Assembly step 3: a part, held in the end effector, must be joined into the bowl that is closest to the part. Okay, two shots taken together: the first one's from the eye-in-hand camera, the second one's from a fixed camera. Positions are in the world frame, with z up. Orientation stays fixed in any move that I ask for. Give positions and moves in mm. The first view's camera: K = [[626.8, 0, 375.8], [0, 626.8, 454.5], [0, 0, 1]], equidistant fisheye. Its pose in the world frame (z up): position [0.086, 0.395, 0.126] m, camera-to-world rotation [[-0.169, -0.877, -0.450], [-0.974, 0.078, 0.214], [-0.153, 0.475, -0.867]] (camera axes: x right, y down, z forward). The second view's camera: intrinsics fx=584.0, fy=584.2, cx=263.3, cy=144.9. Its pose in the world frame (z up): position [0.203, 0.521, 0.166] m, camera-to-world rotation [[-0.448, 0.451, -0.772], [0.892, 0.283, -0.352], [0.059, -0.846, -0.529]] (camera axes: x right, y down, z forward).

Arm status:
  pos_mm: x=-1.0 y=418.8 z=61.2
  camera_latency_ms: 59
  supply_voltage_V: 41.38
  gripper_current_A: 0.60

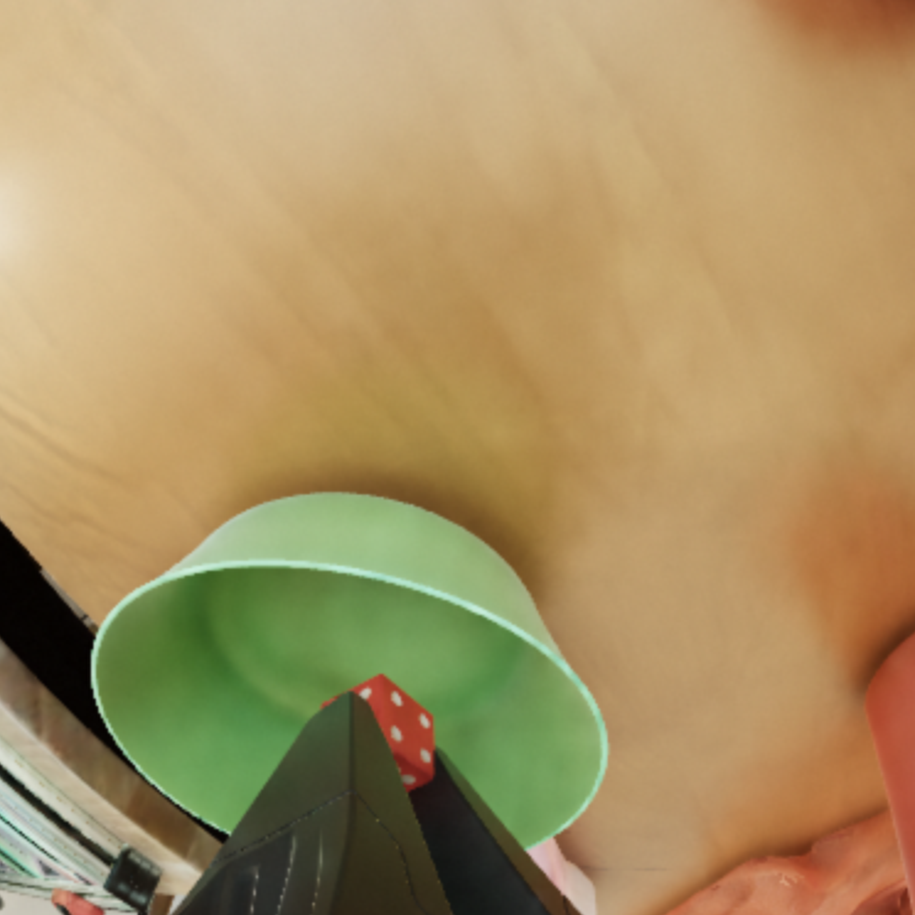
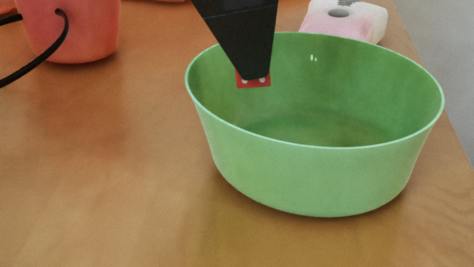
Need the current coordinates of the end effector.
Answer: x=-1.0 y=418.8 z=61.2
